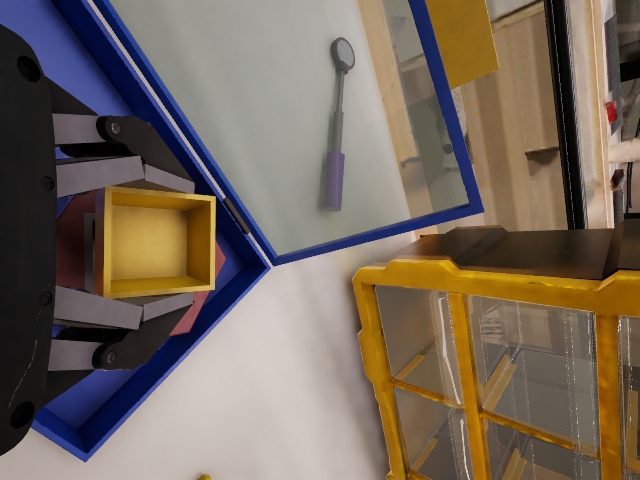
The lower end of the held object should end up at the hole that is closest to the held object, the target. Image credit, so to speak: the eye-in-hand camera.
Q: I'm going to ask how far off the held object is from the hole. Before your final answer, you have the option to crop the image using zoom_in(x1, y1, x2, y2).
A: zoom_in(0, 220, 240, 460)
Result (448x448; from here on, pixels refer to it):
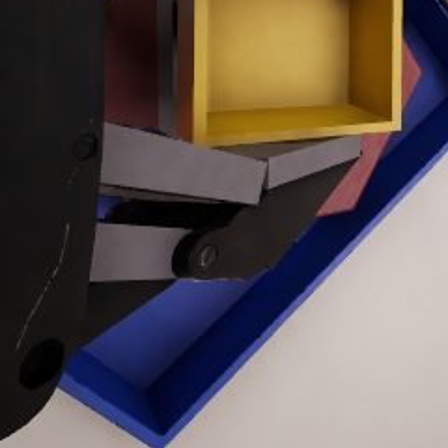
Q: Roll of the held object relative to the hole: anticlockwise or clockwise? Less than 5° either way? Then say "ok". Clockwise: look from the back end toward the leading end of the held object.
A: ok
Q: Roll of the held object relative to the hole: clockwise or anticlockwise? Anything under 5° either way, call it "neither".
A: neither
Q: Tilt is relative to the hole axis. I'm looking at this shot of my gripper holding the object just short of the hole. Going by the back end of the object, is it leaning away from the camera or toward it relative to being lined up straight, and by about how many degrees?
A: Toward the camera, 4°
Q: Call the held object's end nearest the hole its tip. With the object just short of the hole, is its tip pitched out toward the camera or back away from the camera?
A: Back away from the camera
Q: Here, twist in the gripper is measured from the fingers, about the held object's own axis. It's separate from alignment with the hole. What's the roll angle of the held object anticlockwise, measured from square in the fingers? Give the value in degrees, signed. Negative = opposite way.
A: 0
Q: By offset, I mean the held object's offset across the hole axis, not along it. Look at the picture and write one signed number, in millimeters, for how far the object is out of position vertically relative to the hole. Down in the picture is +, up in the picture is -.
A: -11 mm
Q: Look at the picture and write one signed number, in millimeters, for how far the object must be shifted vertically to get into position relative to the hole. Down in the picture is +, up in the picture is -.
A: +11 mm
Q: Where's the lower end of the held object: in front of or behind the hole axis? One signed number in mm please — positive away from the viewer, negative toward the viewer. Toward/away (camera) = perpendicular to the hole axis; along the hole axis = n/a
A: -5
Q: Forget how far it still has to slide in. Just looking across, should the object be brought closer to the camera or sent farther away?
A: farther away
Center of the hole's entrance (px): [267, 80]
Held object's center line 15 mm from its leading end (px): [293, 42]
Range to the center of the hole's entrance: 21.2 cm
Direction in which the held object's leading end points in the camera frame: [-0.65, 0.01, 0.76]
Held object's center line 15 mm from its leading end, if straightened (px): [298, 42]
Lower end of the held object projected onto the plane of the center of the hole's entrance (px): [252, 43]
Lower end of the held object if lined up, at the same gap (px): [295, 83]
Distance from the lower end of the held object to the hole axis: 12 mm
